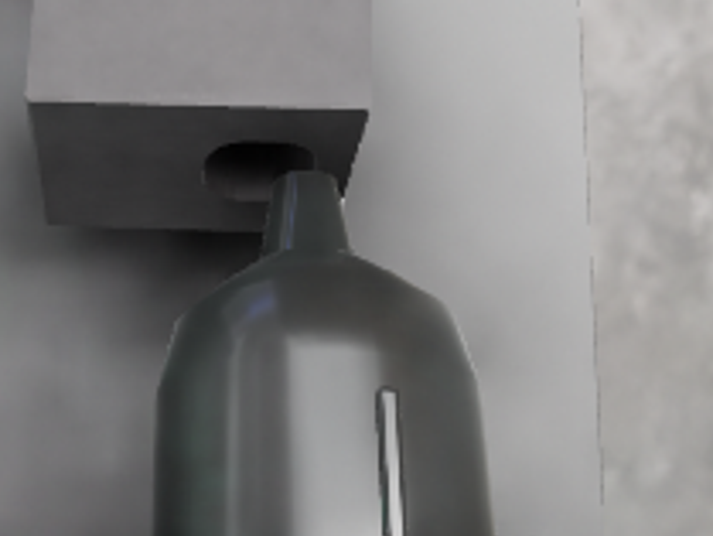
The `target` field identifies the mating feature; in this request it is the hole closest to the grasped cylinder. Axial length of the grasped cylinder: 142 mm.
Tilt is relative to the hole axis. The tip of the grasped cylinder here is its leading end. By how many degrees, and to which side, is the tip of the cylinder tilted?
2.0° to the left

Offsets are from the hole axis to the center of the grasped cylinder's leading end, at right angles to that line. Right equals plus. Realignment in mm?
-6.7 mm

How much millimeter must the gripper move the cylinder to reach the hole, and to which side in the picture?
6.7 mm to the left

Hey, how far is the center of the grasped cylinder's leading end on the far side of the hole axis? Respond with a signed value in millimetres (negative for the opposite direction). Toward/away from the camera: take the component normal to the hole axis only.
-2.0
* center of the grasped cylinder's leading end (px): (303, 186)
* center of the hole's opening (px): (259, 172)
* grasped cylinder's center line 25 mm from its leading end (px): (308, 336)
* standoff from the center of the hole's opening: 4.0 mm
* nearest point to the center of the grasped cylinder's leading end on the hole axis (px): (259, 194)
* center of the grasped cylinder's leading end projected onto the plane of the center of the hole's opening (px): (303, 164)
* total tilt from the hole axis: 2.0 degrees
